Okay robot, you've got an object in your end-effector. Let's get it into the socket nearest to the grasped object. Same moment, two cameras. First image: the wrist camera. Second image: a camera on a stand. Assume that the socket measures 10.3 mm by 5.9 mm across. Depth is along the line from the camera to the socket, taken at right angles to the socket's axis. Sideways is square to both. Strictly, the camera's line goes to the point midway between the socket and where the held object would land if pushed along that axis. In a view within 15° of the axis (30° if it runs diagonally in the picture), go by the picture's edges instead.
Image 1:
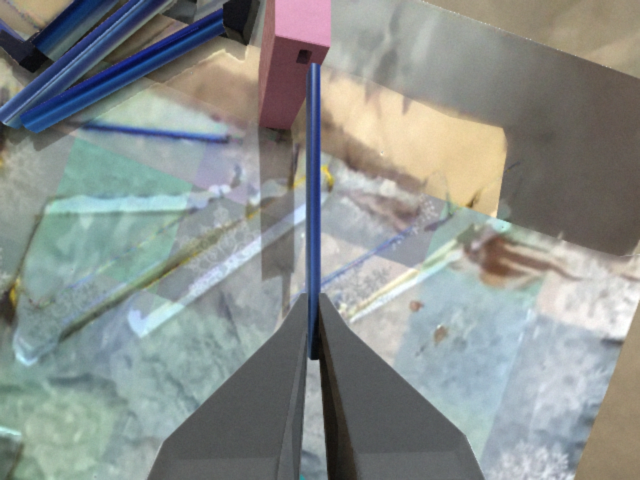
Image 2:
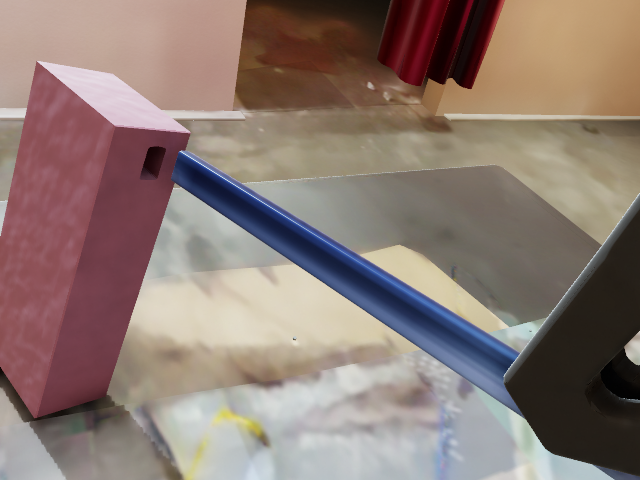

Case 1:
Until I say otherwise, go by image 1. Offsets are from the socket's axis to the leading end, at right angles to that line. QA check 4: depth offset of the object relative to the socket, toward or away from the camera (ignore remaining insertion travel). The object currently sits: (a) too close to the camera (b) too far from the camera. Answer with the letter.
a
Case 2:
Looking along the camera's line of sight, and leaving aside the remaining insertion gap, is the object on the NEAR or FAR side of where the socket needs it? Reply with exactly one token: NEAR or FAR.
NEAR
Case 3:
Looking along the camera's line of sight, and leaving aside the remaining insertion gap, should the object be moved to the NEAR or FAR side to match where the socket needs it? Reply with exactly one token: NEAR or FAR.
FAR
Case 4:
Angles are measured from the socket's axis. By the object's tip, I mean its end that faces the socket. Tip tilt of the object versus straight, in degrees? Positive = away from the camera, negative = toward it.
+6°
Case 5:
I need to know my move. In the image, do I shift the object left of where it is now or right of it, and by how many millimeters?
Left of it, 4.3 mm
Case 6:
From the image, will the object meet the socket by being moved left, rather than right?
Yes
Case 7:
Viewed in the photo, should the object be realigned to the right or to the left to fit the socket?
Left
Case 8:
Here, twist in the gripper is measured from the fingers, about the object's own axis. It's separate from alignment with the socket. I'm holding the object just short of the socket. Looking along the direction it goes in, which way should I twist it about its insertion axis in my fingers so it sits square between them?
Counterclockwise
